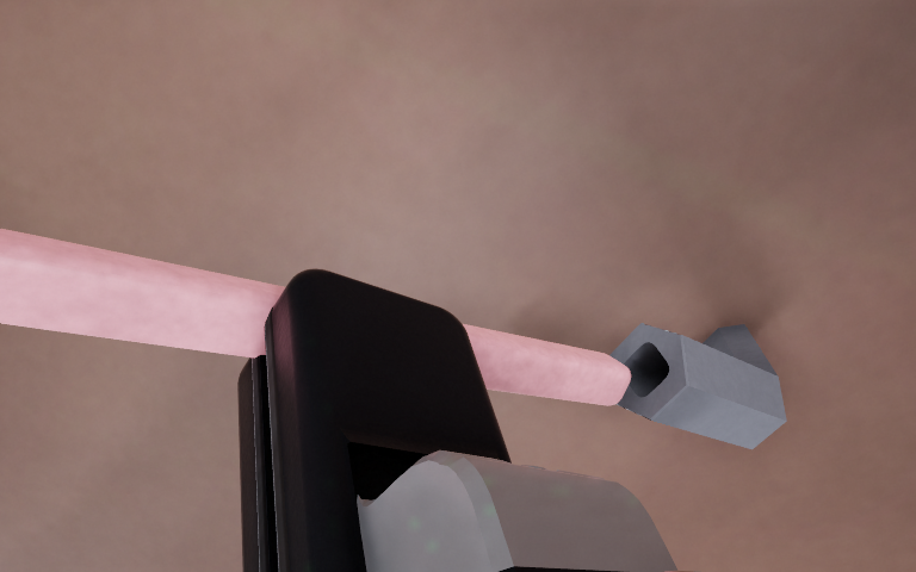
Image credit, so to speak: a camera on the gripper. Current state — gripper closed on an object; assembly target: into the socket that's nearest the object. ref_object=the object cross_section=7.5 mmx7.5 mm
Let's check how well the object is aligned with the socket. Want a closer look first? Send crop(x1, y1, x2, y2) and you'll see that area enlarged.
crop(510, 290, 710, 490)
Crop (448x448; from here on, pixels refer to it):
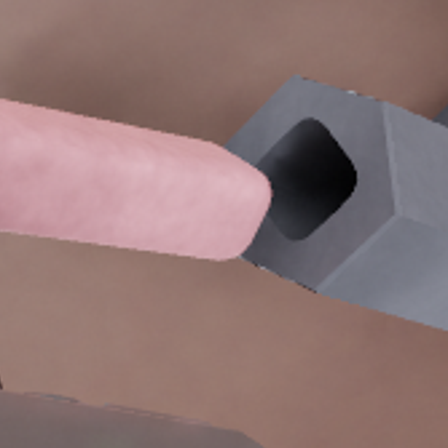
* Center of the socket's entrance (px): [302, 179]
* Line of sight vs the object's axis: 35.4°
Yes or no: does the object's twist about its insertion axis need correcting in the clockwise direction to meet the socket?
Yes
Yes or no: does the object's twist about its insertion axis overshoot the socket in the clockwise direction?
No
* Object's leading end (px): [235, 203]
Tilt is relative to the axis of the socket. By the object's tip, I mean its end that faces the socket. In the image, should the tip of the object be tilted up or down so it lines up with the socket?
down
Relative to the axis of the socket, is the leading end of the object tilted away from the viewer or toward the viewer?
Away
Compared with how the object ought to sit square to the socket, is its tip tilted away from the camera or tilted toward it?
Away from the camera
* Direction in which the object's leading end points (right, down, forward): [0.75, 0.20, 0.63]
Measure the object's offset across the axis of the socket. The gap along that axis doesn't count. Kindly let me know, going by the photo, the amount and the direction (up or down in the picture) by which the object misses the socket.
Down, 3.5 mm
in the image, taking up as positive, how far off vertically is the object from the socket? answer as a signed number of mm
-3.5 mm
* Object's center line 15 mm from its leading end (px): [105, 181]
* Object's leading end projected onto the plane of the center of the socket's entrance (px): [284, 220]
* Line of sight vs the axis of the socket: 38.2°
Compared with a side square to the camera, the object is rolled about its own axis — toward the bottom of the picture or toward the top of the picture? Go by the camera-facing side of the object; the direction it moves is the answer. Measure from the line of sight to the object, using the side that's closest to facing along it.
Down
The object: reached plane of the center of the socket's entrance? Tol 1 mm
No
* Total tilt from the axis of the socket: 7.2°
